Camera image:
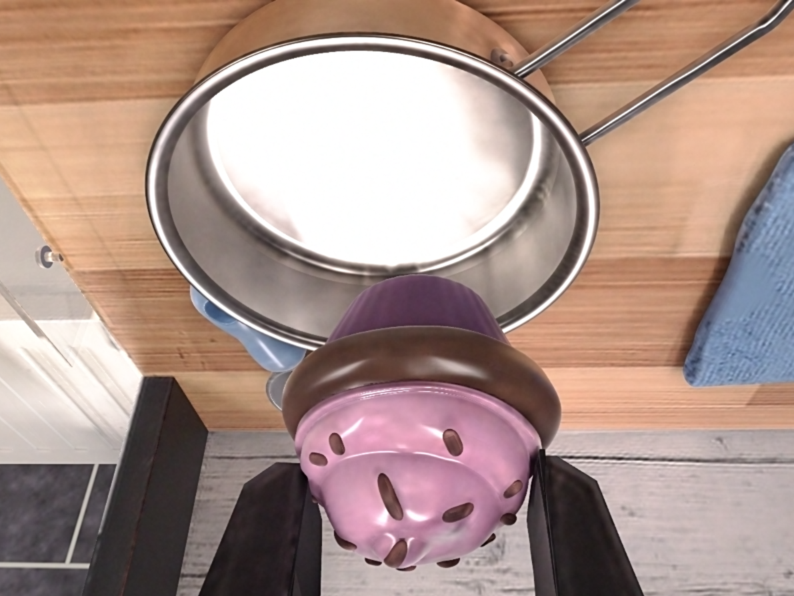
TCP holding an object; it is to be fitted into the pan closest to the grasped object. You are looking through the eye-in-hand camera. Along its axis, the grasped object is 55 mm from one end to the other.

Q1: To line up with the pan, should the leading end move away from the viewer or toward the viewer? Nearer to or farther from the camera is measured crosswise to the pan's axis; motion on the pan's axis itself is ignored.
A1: Toward
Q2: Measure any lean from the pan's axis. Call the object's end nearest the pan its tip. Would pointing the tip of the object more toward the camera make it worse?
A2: No
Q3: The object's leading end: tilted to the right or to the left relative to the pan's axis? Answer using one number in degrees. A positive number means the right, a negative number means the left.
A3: 0
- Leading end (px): (417, 318)
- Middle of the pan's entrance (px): (367, 237)
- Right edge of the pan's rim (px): (573, 244)
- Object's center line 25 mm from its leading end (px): (417, 420)
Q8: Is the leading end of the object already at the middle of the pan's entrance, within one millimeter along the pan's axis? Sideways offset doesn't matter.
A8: No
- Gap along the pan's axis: 18 mm
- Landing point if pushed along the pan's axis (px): (417, 253)
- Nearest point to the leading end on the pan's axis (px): (363, 303)
